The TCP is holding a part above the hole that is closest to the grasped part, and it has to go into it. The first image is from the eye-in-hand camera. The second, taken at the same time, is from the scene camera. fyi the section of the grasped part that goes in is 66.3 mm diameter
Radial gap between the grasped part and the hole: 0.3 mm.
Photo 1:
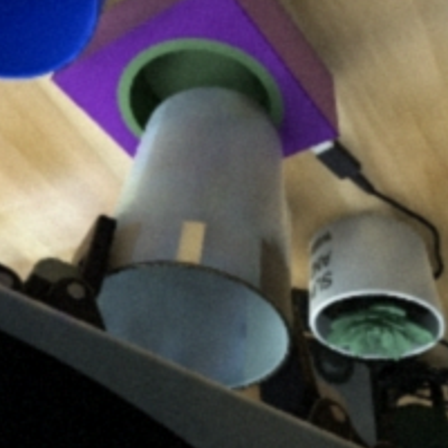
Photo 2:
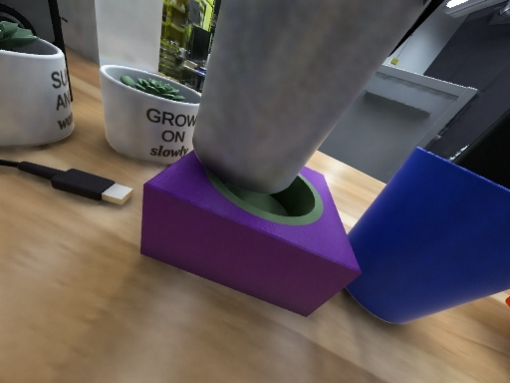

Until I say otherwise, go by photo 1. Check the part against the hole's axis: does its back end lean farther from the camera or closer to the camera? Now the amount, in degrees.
Closer, 5°
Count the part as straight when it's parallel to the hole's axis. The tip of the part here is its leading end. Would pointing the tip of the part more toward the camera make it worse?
No
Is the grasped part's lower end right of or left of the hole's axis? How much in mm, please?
Right, 9.5 mm
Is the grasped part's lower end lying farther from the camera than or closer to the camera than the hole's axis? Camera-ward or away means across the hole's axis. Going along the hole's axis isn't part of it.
Farther
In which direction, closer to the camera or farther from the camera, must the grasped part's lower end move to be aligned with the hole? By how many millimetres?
Closer, 15.4 mm
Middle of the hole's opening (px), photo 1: (199, 108)
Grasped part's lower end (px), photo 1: (213, 139)
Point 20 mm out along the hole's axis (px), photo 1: (192, 138)
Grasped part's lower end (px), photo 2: (244, 160)
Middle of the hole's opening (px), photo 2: (267, 178)
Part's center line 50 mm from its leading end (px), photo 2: (283, 74)
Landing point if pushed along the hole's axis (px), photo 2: (242, 164)
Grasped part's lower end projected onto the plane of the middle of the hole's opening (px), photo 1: (214, 135)
